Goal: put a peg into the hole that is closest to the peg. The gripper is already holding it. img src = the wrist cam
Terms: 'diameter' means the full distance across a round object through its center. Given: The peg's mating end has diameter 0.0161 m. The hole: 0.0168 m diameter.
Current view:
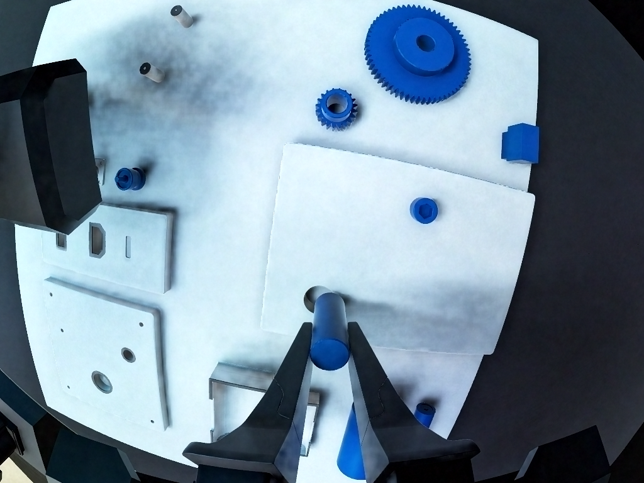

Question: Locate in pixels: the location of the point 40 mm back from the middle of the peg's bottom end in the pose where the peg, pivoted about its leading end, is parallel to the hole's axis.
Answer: [330, 340]

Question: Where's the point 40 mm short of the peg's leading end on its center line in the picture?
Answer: [330, 343]

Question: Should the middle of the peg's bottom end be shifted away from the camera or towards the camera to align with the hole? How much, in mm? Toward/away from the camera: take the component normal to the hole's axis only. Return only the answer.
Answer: Towards, 2 mm

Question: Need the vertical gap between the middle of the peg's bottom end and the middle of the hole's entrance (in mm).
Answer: 4 mm

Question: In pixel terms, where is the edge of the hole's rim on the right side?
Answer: [334, 300]

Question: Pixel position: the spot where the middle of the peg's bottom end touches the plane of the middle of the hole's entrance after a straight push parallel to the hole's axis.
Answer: [329, 303]

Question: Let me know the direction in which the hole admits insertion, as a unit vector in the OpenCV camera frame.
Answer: [0.01, -0.18, 0.98]

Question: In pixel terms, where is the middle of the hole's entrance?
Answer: [319, 300]

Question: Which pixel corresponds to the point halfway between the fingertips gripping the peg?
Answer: [327, 328]

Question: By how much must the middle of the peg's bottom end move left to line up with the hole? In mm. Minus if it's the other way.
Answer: 6

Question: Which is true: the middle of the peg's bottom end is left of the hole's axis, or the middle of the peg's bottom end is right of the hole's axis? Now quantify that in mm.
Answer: Right, 6 mm

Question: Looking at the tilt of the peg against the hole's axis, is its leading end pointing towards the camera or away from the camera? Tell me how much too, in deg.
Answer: Towards, 2 deg

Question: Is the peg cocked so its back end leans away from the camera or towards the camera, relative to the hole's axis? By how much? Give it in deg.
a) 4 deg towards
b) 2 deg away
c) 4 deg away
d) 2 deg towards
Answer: b

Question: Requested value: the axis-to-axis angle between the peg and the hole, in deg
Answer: 2 deg
